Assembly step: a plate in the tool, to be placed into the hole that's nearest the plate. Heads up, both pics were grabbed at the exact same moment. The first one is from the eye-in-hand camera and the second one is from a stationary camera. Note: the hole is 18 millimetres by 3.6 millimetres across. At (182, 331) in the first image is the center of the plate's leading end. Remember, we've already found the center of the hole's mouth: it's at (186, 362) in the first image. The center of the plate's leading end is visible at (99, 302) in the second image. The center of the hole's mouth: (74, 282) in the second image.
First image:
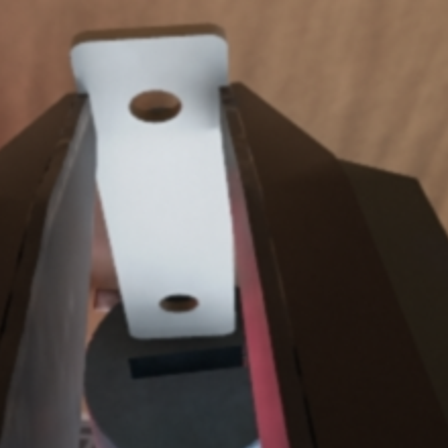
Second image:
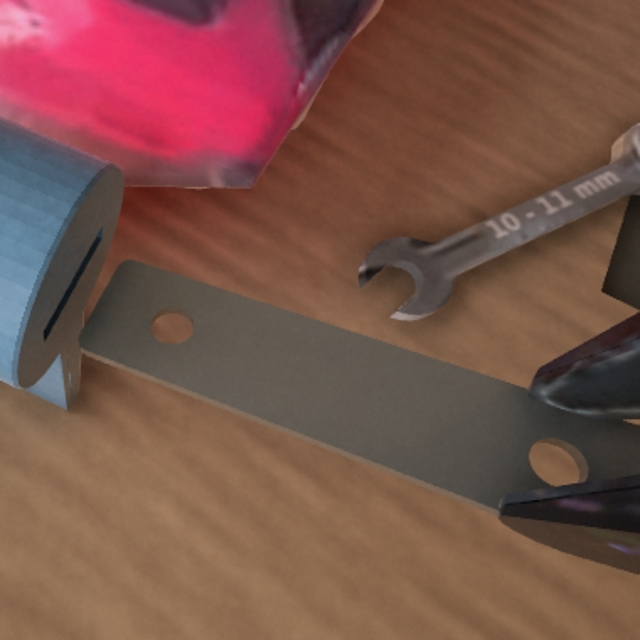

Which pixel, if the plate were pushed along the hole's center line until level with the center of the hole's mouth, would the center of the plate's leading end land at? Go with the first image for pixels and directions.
(184, 347)

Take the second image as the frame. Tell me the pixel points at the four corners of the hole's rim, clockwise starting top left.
(102, 224), (101, 238), (44, 342), (42, 332)

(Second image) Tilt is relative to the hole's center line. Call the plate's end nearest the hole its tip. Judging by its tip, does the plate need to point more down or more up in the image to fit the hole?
up

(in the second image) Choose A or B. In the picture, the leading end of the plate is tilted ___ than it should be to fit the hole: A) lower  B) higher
A

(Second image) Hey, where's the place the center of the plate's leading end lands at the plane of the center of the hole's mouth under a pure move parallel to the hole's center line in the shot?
(74, 290)

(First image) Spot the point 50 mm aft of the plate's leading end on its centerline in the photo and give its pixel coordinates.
(159, 139)

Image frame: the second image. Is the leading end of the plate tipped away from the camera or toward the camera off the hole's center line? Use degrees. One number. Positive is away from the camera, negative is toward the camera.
+10

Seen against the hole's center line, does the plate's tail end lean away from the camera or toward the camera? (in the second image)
Toward

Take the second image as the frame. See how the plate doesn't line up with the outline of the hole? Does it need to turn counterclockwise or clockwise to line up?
counterclockwise

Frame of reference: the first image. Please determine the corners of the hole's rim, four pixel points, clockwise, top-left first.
(128, 358), (242, 345), (246, 366), (129, 379)

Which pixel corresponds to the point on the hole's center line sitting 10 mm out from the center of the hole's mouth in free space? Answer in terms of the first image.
(182, 322)

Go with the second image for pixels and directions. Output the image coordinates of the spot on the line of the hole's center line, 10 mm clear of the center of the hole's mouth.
(140, 312)

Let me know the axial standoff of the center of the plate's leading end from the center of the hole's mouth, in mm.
4.0 mm

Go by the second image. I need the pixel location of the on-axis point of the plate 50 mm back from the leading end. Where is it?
(486, 440)

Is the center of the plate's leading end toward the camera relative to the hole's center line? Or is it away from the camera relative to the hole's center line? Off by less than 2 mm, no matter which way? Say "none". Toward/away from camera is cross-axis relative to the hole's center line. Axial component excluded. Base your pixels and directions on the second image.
Away

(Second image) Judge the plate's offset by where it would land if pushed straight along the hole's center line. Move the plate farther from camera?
No

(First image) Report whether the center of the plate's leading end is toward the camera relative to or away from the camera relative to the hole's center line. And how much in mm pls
Away, 2.7 mm

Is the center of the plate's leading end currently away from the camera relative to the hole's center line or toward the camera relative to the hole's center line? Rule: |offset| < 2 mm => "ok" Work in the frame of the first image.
Away
